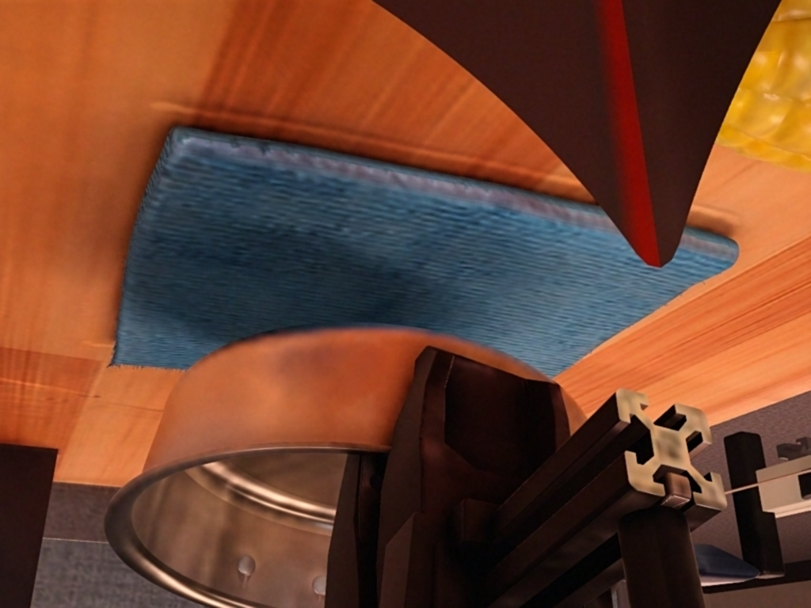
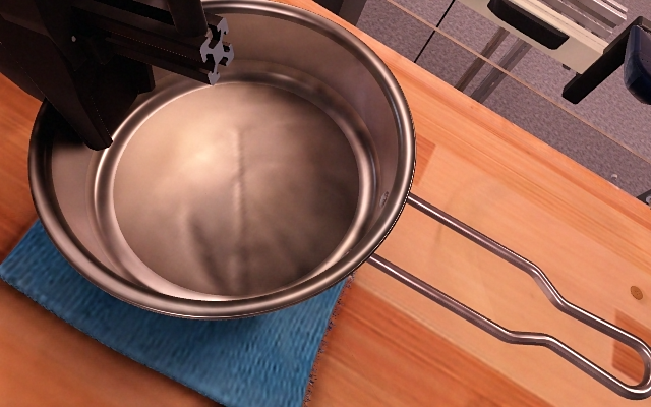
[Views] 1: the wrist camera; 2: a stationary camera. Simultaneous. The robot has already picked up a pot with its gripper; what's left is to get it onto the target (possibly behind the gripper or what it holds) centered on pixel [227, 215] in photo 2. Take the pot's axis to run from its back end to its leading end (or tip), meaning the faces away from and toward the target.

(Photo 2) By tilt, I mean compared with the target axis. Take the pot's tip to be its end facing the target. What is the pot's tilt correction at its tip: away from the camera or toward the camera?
The tip needs 5.0° toward the camera.

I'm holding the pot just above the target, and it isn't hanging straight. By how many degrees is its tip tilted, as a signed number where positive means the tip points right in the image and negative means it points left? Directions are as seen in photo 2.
12.1°

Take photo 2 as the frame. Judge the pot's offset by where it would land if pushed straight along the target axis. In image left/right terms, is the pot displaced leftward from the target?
No

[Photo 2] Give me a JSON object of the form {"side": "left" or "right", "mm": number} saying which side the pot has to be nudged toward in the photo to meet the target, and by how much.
{"side": "left", "mm": 1.1}

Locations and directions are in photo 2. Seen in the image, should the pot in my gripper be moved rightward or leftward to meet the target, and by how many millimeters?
Leftward, 1.1 mm
